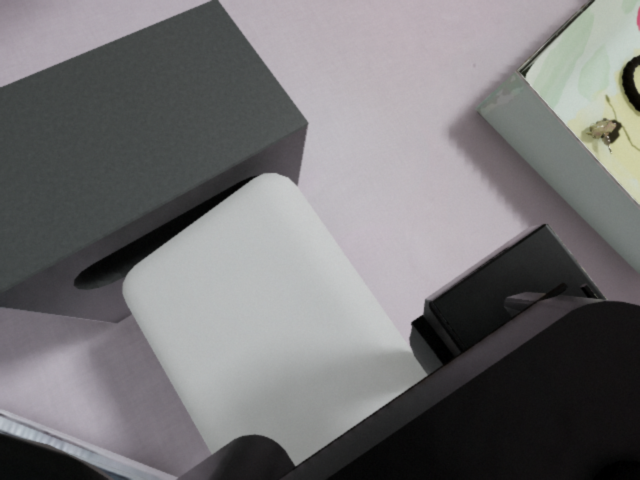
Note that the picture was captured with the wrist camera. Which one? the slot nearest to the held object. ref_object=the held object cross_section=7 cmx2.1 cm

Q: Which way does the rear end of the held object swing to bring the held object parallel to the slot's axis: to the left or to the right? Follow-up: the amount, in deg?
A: right, 1°
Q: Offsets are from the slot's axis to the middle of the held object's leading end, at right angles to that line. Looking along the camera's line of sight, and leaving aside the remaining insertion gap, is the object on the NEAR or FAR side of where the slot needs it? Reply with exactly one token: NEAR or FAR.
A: NEAR
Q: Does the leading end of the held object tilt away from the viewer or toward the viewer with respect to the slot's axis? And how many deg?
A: away, 1°
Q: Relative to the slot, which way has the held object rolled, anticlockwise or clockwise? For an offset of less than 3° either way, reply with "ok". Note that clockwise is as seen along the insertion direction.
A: anticlockwise
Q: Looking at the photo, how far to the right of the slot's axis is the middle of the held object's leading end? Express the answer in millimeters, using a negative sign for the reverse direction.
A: 7.0
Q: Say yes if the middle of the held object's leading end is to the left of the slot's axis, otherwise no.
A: no
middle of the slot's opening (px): (179, 231)
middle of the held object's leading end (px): (198, 222)
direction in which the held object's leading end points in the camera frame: [-0.56, -0.81, 0.17]
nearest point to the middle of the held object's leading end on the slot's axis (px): (183, 238)
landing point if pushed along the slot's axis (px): (194, 215)
